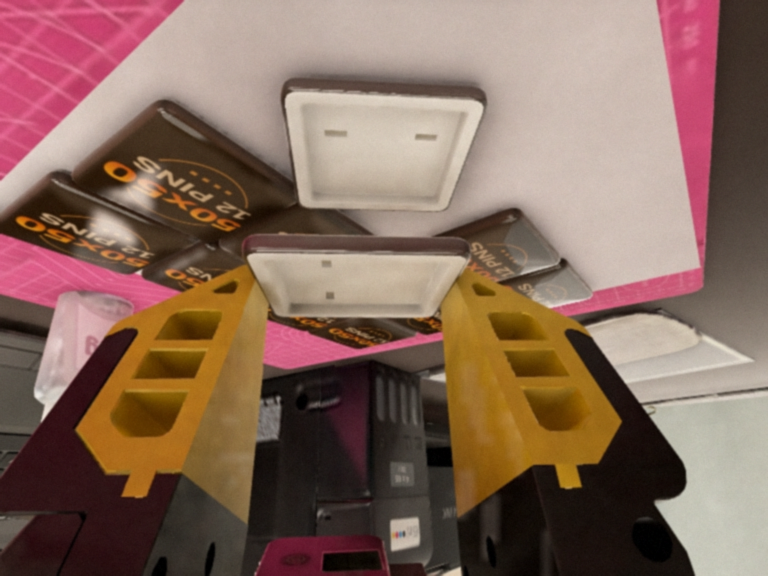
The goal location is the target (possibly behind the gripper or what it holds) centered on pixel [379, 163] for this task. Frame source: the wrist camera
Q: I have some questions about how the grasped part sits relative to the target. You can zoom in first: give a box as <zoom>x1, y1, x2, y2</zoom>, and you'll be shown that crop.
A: <zoom>160, 50, 560, 450</zoom>
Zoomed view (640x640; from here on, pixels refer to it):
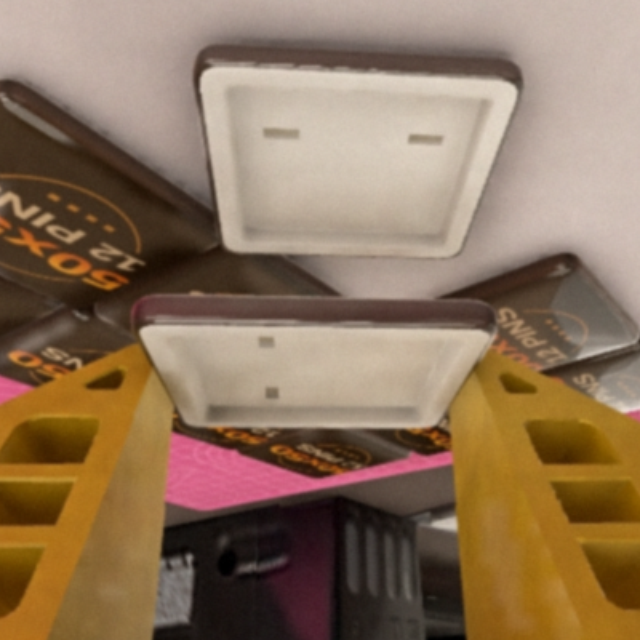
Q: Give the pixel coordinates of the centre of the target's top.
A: (351, 180)
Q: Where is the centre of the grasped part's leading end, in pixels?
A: (314, 351)
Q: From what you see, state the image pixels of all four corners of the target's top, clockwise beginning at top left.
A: (187, 59), (534, 77), (461, 262), (218, 256)
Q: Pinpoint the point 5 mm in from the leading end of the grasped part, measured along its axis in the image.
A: (314, 379)
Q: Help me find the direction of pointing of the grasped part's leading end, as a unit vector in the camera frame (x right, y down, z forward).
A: [-0.02, -0.94, 0.34]
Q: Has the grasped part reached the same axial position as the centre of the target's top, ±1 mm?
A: no
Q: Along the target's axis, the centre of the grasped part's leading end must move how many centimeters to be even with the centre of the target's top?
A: 3.08 cm
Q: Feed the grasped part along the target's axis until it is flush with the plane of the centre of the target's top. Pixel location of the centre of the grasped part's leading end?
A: (315, 200)
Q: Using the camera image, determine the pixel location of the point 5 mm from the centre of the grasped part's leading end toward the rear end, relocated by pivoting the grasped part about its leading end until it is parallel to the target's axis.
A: (314, 379)
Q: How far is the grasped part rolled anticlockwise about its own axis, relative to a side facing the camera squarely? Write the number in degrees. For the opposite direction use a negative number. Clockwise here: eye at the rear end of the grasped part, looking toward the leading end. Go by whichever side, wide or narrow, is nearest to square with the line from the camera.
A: -1
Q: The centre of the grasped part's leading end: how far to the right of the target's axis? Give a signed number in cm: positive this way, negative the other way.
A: -0.66
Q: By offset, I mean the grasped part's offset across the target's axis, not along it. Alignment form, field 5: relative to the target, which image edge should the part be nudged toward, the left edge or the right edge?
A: Right edge
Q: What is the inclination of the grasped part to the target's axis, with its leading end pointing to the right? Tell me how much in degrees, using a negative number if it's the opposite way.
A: 0
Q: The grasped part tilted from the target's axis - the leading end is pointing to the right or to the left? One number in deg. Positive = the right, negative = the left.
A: 0
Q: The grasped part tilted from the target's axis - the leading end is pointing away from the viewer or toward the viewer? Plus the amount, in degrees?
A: toward, 4 deg
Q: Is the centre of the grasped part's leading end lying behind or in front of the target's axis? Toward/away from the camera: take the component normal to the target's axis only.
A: behind
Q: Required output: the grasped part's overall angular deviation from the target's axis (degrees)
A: 4 deg
